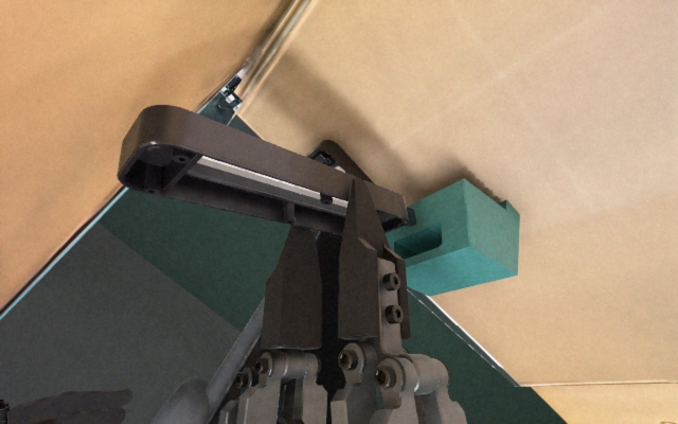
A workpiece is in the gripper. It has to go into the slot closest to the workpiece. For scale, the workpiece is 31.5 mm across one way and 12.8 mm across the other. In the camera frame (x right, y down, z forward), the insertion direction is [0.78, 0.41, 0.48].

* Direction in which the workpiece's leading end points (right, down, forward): [0.71, 0.20, 0.68]
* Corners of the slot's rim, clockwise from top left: (394,241), (441,221), (442,245), (393,263)
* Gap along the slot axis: 15 mm

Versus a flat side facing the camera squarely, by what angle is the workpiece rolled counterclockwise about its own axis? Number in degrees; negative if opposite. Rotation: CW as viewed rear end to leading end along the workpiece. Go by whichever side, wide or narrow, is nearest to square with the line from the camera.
32

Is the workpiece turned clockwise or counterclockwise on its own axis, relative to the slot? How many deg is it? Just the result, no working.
Counterclockwise, 1°

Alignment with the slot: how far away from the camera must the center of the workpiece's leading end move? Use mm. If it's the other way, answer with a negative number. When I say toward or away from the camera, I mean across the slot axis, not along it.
-4

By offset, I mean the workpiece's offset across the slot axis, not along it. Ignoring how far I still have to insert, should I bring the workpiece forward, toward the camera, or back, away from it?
I should bring it forward.

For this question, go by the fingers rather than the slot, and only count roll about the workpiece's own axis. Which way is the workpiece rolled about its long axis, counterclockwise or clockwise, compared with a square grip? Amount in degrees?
Counterclockwise, 1°
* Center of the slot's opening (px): (416,243)
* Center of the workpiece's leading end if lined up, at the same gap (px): (396,232)
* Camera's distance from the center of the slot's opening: 18.6 cm

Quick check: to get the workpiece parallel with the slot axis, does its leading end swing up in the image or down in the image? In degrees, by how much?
Down, 8°

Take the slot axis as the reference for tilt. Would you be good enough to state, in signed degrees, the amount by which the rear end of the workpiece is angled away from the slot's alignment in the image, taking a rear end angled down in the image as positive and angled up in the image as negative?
+8°

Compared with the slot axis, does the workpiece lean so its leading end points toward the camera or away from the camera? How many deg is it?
Away, 15°

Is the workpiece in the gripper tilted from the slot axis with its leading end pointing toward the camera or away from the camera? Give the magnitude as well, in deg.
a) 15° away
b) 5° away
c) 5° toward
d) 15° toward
a
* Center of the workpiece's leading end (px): (396,224)
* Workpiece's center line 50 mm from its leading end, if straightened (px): (318,180)
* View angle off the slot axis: 48°
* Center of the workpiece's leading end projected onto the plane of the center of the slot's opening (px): (415,235)
